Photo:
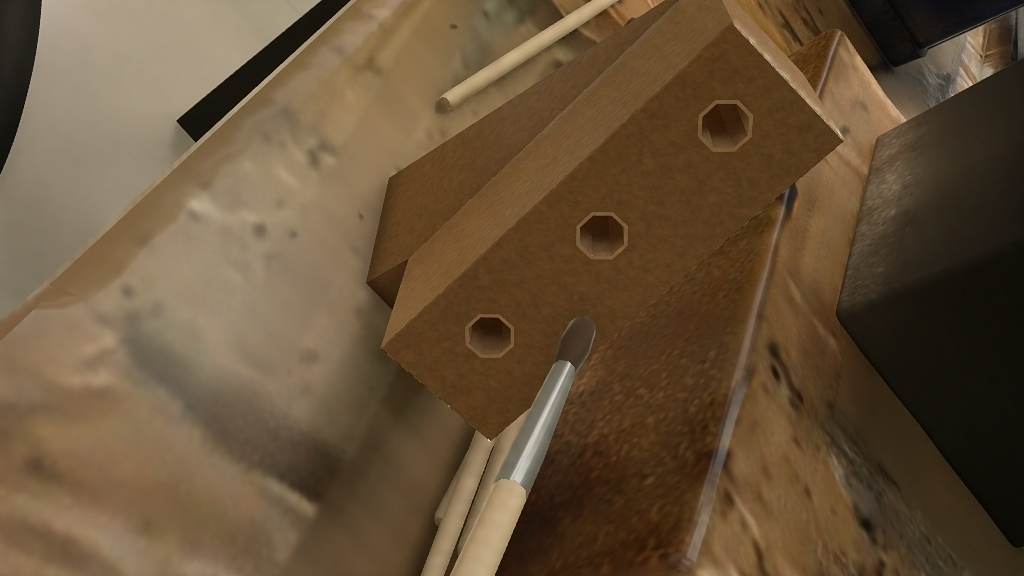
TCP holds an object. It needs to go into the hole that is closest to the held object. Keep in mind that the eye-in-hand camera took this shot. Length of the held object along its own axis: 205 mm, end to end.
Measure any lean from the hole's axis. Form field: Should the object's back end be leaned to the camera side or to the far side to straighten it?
The back end should be leaned 7° to the camera side.
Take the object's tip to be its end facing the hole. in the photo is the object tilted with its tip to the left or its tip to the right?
right
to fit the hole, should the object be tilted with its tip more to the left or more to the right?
left
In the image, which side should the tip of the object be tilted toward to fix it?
Left
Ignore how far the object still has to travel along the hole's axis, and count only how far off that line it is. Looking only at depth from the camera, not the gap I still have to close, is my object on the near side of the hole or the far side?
It's on the far side.
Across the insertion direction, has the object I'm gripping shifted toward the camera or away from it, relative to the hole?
It has shifted away from the camera.
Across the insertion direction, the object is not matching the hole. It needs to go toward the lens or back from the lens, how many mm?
Toward the lens, 2.1 mm.
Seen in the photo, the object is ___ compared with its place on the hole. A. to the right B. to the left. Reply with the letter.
B
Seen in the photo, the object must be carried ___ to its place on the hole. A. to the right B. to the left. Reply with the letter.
A
